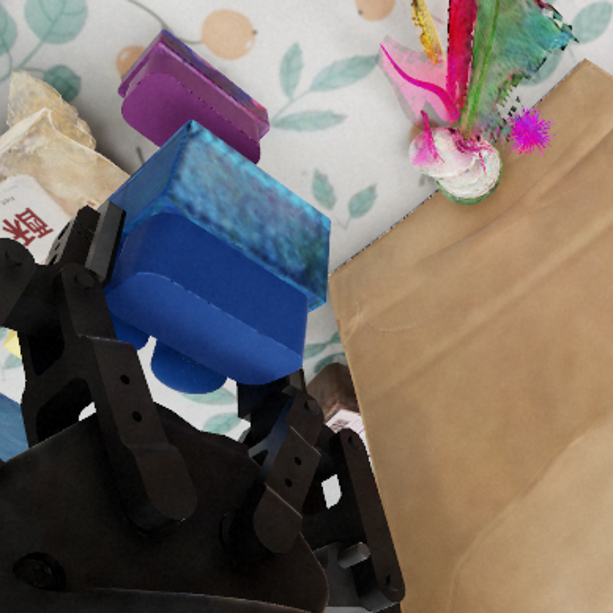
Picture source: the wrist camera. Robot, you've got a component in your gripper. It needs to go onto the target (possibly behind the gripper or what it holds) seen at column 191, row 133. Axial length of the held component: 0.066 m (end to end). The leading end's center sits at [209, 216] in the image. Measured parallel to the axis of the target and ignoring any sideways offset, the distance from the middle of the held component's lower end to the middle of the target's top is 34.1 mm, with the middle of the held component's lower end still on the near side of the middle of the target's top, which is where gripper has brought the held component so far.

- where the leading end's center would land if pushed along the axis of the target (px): [210, 169]
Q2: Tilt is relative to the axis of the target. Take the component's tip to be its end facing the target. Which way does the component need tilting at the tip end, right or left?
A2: Left
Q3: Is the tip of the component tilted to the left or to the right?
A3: The tip is tilted to the right.
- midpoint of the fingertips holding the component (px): [185, 280]
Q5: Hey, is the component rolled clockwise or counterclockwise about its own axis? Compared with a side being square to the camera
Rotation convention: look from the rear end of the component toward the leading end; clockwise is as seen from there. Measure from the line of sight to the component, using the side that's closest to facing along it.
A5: clockwise
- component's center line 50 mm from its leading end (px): [178, 332]
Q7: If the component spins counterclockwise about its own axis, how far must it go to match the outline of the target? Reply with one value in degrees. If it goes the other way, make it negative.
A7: -1
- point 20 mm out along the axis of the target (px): [189, 157]
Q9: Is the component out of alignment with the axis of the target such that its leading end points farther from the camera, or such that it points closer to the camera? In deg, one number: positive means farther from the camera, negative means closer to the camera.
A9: -12
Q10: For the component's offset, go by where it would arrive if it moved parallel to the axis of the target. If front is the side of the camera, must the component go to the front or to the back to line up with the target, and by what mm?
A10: To the front, 16.0 mm.
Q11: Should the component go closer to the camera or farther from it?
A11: Closer
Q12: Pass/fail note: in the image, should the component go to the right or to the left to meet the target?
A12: To the left
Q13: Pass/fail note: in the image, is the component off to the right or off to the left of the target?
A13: Off to the right
